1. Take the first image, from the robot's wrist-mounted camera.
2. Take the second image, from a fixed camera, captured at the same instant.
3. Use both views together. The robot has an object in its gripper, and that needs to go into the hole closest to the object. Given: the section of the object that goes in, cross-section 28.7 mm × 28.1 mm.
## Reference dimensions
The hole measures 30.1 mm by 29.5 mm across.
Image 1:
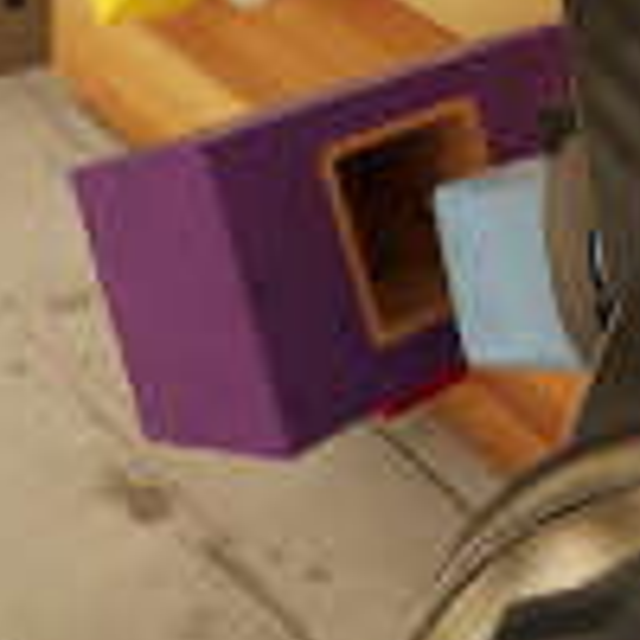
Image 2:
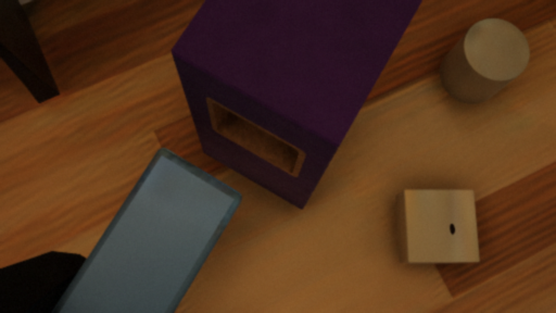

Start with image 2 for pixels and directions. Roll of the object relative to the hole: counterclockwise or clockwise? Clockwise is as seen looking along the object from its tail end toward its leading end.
clockwise

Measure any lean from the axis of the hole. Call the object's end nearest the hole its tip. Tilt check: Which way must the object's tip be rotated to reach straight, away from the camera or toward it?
The tip must be rotated 3° away from the camera.

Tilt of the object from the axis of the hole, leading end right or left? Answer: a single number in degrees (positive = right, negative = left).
0

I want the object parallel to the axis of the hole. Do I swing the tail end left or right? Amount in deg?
0 degrees

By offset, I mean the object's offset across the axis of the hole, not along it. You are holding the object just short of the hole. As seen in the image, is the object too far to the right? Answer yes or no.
No
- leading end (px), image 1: [505, 256]
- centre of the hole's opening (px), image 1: [425, 215]
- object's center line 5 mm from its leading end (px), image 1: [527, 254]
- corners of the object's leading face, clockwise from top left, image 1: [424, 188], [544, 153], [578, 317], [461, 371]
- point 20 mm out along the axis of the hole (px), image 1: [503, 207]
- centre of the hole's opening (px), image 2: [255, 140]
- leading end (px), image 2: [204, 175]
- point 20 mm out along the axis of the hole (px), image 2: [221, 194]
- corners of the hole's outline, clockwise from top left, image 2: [211, 101], [299, 151], [292, 173], [217, 131]
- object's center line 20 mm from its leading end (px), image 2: [169, 231]
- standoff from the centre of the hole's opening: 0.0177 m
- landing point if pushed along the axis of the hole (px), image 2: [234, 127]
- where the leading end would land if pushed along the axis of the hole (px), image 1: [436, 259]

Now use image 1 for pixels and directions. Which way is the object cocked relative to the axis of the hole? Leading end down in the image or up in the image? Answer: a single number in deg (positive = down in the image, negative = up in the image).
0
